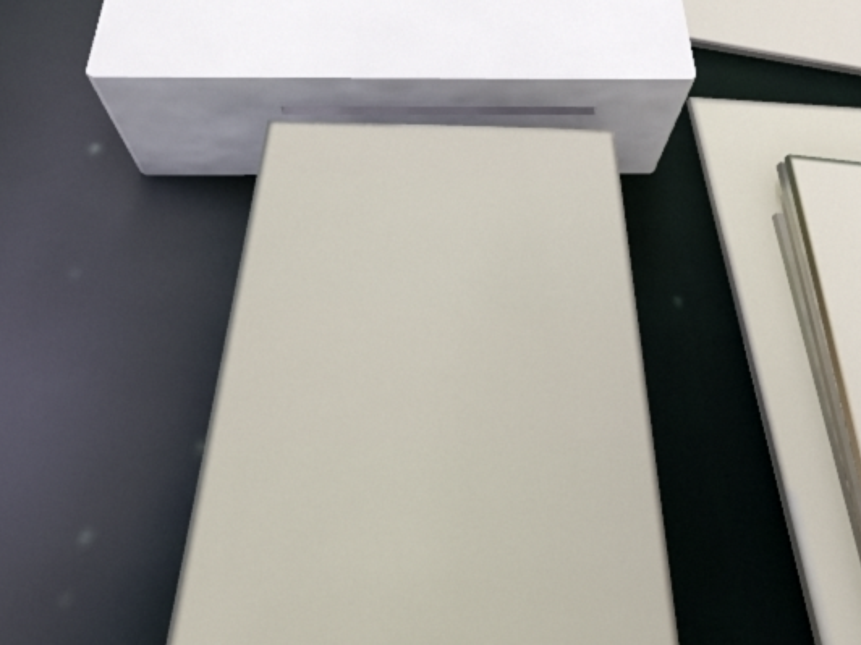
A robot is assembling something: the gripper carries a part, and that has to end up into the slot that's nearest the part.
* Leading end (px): (442, 128)
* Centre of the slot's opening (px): (440, 110)
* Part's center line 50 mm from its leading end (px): (432, 479)
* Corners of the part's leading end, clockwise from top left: (267, 118), (613, 130), (611, 137), (269, 127)
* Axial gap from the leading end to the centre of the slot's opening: 10.1 mm
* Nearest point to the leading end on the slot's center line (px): (440, 164)
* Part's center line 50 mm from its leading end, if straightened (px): (443, 494)
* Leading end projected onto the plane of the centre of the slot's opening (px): (442, 72)
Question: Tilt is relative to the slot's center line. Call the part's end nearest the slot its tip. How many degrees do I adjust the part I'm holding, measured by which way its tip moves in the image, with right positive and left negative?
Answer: -2°
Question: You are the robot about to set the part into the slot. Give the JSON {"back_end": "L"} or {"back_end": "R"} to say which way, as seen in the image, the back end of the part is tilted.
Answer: {"back_end": "L"}
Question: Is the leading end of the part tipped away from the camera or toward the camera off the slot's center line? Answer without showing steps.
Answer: Away
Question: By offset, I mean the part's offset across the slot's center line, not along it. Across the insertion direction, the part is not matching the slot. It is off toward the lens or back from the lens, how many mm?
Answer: Toward the lens, 11.6 mm.
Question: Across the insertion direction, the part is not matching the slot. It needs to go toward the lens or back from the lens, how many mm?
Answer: Back from the lens, 11.6 mm.
